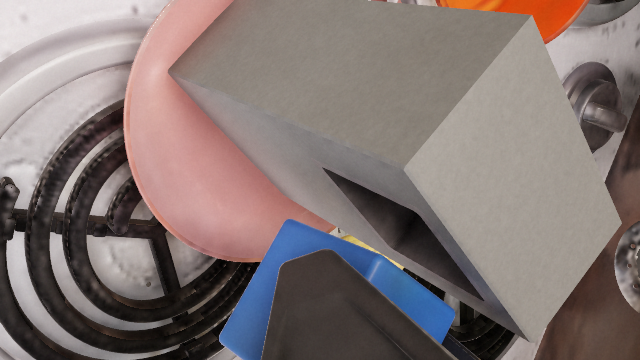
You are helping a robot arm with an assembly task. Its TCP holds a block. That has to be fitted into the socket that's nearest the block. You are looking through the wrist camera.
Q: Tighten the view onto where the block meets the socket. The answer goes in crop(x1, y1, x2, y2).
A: crop(180, 0, 540, 360)
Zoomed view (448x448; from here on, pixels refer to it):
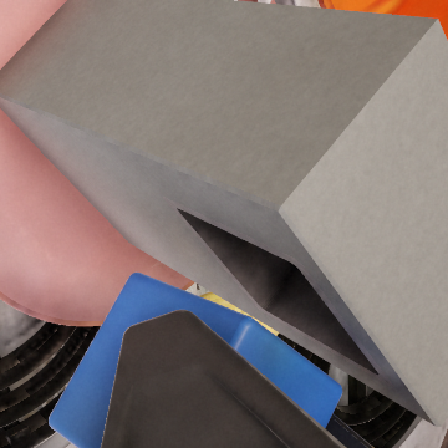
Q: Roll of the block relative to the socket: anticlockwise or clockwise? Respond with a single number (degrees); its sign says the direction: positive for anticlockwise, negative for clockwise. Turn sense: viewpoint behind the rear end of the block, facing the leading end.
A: -2
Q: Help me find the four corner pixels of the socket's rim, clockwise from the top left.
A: [174, 206], [295, 264], [381, 377], [261, 308]
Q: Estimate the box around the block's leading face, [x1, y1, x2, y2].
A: [131, 267, 348, 388]
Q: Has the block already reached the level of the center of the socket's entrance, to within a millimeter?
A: No
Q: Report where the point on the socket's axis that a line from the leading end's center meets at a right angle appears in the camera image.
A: [241, 332]
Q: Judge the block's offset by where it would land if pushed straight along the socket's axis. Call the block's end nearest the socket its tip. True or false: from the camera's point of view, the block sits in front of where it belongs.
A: True
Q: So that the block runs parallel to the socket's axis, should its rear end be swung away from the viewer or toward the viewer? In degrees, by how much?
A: Toward, 1°
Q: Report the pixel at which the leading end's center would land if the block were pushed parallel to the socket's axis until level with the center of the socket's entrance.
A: [273, 284]
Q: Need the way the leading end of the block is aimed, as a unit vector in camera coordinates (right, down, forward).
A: [0.48, -0.85, 0.19]
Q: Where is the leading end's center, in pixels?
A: [238, 327]
